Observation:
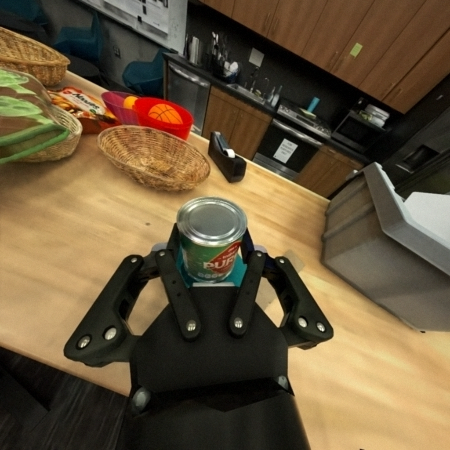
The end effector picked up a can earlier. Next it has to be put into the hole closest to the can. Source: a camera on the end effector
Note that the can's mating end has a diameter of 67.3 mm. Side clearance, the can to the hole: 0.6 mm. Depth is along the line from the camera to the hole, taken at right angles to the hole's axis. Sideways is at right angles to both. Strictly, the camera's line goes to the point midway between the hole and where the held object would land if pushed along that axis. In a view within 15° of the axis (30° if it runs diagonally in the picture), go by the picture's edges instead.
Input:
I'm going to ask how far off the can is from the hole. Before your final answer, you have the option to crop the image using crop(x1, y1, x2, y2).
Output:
crop(140, 200, 270, 330)
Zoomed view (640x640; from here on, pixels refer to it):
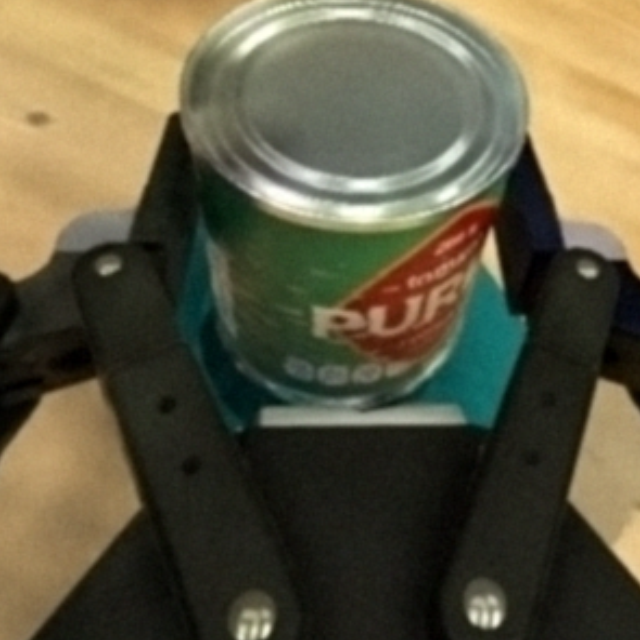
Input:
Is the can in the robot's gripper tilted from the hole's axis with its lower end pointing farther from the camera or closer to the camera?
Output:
Closer
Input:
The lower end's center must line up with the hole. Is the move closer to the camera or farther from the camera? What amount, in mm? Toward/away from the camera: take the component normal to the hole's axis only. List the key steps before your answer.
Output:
Lower end at x=342, y=287, hole at x=325, y=322
Gap along the axis ≈ 16.6 mm
Pushed straight in, it lands at x=329, y=310
Its miss has a component of 12.4 px farther from the camera
Scale that way ≈ 3.33 px/mm
Offset = 12.4 / 3.33 = 3.7 mm
So: 3.7 mm closer
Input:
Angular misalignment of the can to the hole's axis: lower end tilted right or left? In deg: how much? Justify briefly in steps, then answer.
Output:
Lower end at x=342, y=287
50 mm back along its center line: x=353, y=167
If it were straight, that would be at x=394, y=196
The difference has a component of 50.7 px left
At about 4.57 px/mm, that's 50.7 / 4.57 = 11.1 mm
Its upper end leans asin(11.1 / 50) = 13° that way, so its lower end points right
So: 13 degrees right
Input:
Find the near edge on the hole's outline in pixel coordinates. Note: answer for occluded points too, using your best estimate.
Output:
x=260, y=434
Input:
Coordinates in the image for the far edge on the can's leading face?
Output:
x=393, y=200
